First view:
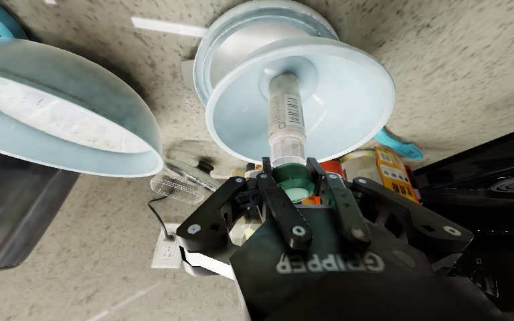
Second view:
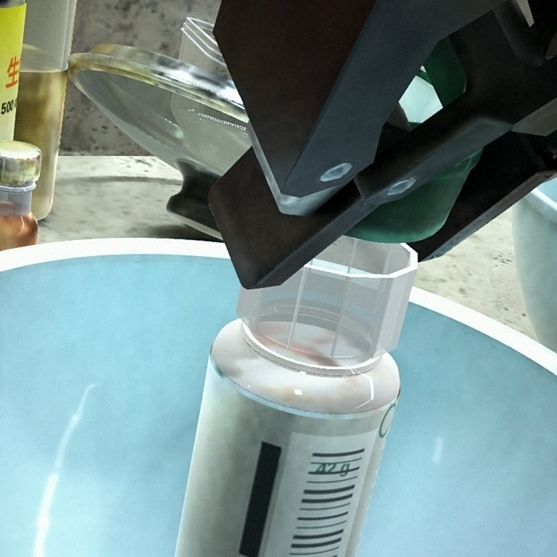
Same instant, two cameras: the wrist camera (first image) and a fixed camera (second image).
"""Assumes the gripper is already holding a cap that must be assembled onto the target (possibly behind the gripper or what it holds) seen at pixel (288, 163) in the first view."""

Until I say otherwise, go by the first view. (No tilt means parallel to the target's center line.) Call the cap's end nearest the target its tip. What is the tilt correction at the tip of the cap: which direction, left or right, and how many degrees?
Right, 8°
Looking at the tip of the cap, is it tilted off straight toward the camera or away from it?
Away
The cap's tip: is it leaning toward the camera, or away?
away
